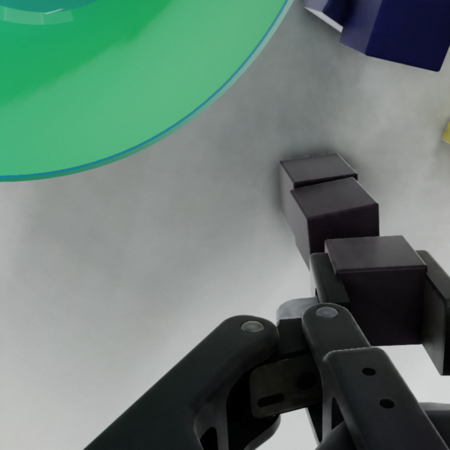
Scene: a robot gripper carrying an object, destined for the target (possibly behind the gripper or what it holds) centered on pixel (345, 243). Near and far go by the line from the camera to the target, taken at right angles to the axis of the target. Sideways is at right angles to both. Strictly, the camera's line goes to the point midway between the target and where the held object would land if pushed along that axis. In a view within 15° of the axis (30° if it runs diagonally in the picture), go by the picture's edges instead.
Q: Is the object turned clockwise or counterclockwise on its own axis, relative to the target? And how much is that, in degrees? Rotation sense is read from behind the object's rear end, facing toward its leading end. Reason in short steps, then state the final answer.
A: Across its leading end, its midline runs from (324, 274) to (402, 270)
Matched to the target, that would run from (325, 277) to (402, 267)
So it's rolled about 5° clockwise
=> 5° clockwise
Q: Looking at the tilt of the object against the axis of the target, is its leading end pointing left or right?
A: right
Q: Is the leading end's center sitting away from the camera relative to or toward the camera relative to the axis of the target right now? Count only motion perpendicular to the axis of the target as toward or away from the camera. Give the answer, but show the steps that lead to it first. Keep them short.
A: Leading end at (363, 272), target at (345, 243)
Gap along the axis ≈ 13.7 mm
Pushed straight on, it lands at (349, 251)
Its miss has a component of 9.2 px away from the camera
Scale that way ≈ 2.3 px/mm
Offset = 9.2 / 2.3 = 4.0 mm
=> away
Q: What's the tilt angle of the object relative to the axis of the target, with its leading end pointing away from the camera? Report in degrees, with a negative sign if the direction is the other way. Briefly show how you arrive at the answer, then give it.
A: Leading end at (363, 272)
20 mm back along its center line: (377, 300)
If it were straight, that would be at (388, 307)
The difference has a component of 11.3 px toward the camera
At about 2.54 px/mm, that's 11.3 / 2.54 = 4.4 mm
Its rear end leans asin(4.4 / 20) = 13° that way, so its leading end points away from the camera
=> 13
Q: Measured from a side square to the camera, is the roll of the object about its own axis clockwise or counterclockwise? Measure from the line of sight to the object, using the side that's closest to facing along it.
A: clockwise
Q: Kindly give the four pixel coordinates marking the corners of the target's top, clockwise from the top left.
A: (307, 218), (380, 203), (381, 265), (313, 280)
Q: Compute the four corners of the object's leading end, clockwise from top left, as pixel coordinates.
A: (324, 238), (403, 234), (401, 304), (325, 308)
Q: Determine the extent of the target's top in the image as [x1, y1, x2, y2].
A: [307, 203, 381, 280]
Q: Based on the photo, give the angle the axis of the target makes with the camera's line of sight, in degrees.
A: 36
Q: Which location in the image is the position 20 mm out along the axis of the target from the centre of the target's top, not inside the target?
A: (366, 273)
